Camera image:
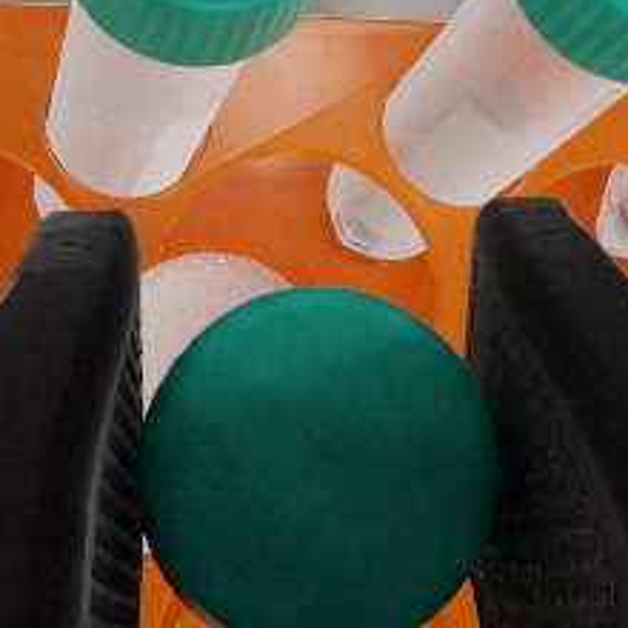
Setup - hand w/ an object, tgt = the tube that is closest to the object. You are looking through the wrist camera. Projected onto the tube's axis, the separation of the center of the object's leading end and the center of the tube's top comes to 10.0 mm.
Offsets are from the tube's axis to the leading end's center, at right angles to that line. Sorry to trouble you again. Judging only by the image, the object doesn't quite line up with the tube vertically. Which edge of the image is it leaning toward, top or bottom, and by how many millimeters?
Bottom, 7.2 mm

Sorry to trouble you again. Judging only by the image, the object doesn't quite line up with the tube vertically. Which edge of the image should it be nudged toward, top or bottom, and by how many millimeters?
Top, 7.2 mm

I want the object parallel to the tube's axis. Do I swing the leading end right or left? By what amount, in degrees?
8.3° left

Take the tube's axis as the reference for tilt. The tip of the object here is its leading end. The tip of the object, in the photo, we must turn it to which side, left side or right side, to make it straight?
left
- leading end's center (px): [311, 473]
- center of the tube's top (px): [213, 374]
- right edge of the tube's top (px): [334, 377]
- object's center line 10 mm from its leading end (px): [320, 465]
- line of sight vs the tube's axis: 11.4°
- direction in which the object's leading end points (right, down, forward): [-0.02, 0.32, 0.95]
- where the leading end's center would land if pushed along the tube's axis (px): [282, 487]
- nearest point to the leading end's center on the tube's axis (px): [236, 352]
